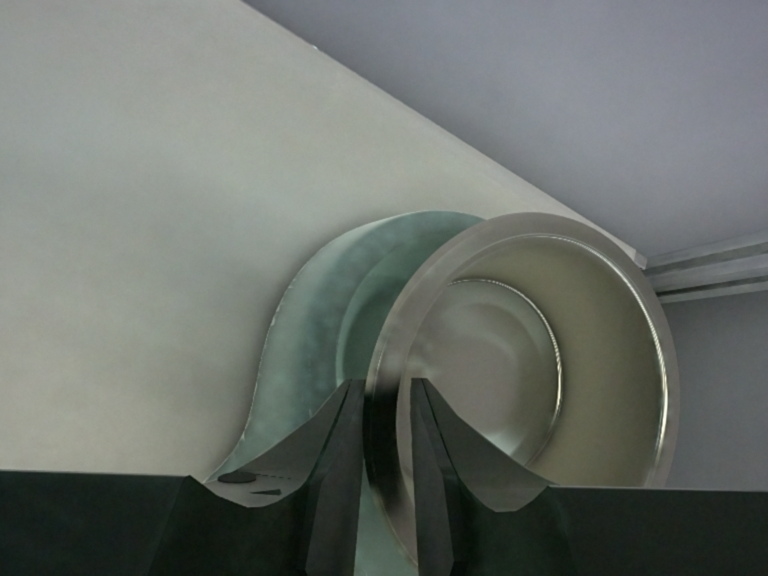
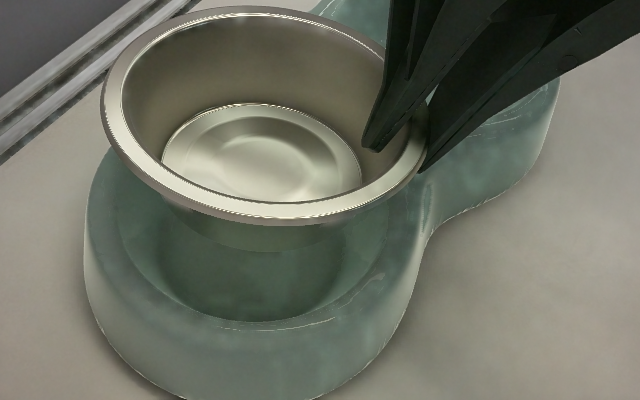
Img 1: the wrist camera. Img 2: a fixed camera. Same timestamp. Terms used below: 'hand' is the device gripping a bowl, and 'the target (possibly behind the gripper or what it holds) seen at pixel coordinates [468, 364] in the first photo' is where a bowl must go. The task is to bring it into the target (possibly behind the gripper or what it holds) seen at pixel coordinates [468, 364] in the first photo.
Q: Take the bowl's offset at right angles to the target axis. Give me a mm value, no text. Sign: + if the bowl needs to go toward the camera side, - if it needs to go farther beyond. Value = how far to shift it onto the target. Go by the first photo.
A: -0.9

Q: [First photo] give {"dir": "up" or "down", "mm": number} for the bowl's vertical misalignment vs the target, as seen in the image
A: {"dir": "down", "mm": 8.6}

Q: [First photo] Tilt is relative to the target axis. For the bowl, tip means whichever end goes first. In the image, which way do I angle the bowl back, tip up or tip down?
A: Tip down

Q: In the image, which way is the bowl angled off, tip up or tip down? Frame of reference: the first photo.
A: Tip up
